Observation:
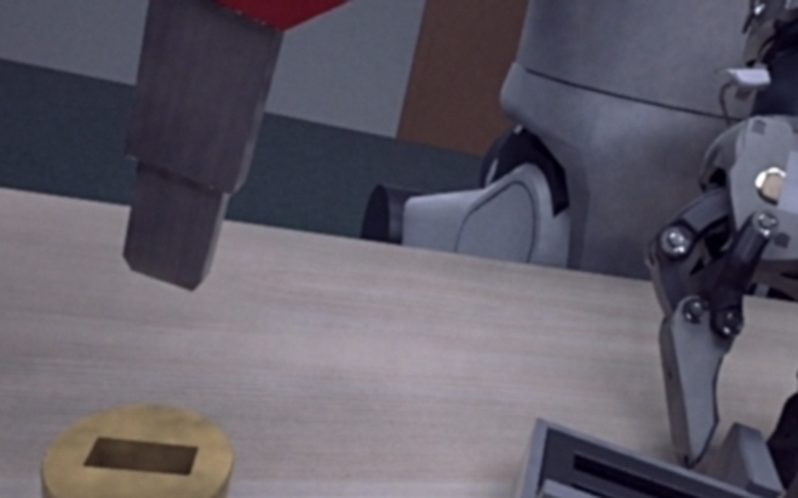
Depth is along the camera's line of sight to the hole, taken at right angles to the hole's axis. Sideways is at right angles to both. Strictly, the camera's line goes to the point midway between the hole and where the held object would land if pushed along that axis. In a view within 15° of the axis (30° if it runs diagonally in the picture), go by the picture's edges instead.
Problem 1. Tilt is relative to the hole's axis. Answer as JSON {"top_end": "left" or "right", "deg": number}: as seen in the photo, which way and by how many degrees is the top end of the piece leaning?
{"top_end": "right", "deg": 6}
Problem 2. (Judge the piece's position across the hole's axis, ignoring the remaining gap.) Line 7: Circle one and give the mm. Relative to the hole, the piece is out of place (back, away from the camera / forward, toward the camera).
Back, away from the camera, 4 mm
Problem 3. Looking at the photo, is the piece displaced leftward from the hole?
No
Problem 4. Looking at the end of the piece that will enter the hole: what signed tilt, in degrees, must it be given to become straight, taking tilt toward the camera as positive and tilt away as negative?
9°
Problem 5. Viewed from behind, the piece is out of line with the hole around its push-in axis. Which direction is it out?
Clockwise
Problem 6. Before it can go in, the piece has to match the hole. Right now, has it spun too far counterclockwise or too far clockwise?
clockwise
